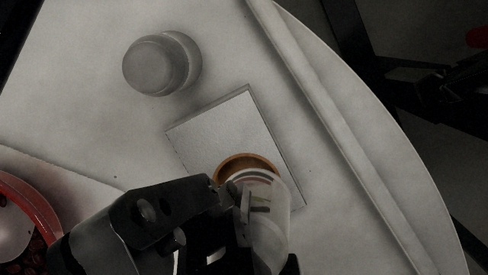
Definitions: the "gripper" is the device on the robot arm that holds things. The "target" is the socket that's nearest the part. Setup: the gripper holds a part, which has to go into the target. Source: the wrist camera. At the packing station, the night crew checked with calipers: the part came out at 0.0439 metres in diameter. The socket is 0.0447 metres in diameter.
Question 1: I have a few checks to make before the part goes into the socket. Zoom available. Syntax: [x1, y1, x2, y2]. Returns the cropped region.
[140, 105, 310, 275]
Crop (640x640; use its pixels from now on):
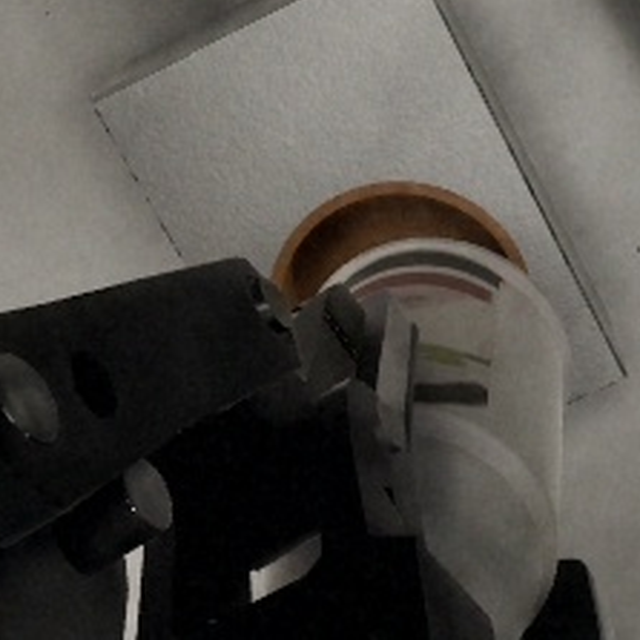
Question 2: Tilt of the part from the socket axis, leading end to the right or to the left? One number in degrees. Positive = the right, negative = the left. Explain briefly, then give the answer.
Leading end at (433, 362)
30 mm back along its center line: (417, 459)
If it were straight, that would be at (434, 451)
The difference has a component of 16.9 px to the left
At about 7.14 px/mm, that's 16.9 / 7.14 = 2.4 mm
Its back end leans asin(2.4 / 30) = 5° that way, so its leading end points to the right
Answer: 5
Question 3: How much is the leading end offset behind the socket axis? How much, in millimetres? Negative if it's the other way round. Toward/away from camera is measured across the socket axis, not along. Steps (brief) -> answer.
Leading end at (433, 362), socket at (399, 308)
Gap along the axis ≈ 35.0 mm
Pushed straight in, it lands at (433, 283)
Its miss has a component of 26.1 px toward the viewer
Scale that way ≈ 5.05 px/mm
Offset = 26.1 / 5.05 = 5.2 mm
Answer: -5.2
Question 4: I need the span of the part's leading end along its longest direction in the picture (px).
274 px
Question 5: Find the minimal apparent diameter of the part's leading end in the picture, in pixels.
245 px
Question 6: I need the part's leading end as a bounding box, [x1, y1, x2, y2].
[299, 235, 570, 482]
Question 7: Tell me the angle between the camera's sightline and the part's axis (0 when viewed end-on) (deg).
27°
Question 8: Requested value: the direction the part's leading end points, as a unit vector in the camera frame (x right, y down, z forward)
[0.11, -0.29, 0.95]
